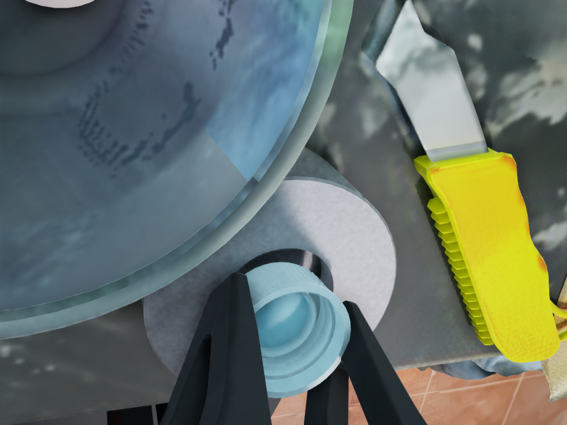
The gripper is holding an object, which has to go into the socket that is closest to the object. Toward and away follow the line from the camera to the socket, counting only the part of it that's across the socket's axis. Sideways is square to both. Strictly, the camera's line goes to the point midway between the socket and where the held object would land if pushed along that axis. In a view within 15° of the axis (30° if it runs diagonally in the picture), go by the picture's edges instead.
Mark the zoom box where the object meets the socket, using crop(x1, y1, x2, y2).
crop(170, 170, 390, 390)
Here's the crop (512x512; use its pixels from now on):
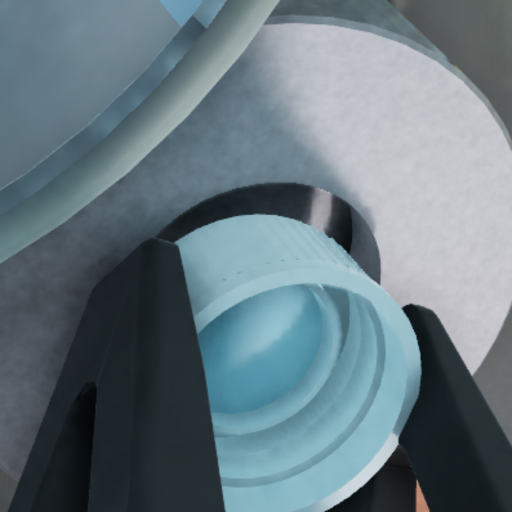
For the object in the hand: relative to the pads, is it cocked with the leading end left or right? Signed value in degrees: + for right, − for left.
0
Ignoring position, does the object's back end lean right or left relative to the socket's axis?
Right
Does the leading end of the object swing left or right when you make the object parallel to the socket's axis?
Right
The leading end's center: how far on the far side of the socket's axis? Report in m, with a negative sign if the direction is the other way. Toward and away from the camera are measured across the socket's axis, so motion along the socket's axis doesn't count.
0.0000
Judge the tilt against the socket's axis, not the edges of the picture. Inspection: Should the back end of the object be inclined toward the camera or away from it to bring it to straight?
The back end should be inclined 6° away from the camera.
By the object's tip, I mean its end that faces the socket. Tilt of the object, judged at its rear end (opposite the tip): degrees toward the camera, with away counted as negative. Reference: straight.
6°
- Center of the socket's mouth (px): [254, 300]
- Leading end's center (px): [237, 328]
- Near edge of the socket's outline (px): [206, 199]
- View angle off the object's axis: 35°
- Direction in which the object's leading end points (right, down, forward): [-0.34, -0.32, 0.88]
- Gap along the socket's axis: 0.0032 m
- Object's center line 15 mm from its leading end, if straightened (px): [277, 413]
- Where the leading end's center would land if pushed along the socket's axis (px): [229, 312]
